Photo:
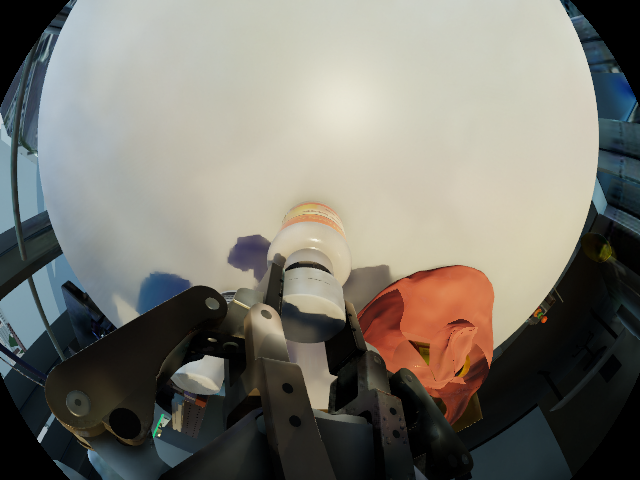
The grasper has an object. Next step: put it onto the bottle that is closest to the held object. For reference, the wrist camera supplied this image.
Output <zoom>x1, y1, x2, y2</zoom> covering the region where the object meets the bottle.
<zoom>250, 240, 370, 360</zoom>
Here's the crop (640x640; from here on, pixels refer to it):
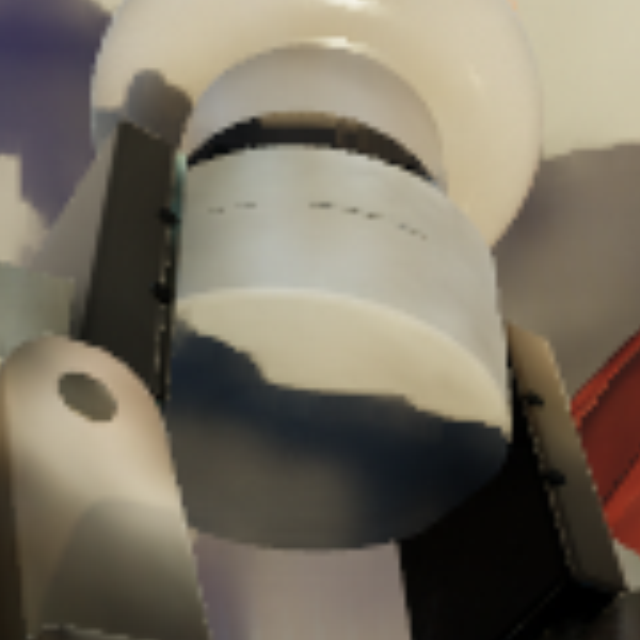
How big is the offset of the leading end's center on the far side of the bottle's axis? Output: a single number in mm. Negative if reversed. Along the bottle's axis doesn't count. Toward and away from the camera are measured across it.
+0.6
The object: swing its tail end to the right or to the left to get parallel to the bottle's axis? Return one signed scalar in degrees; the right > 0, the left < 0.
+0.5
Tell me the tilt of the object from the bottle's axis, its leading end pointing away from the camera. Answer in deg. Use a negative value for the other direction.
-11.3
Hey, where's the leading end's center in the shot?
(306, 291)
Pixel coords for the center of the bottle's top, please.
(304, 240)
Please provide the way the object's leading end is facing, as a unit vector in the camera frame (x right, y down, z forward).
[0.03, -0.55, 0.84]
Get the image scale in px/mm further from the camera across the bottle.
7.8
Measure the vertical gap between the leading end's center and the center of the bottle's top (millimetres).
8.5
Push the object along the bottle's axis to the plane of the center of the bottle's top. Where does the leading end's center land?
(310, 245)
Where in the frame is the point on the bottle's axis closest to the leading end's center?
(300, 285)
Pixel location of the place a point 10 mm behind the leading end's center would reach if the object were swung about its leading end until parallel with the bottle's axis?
(301, 351)
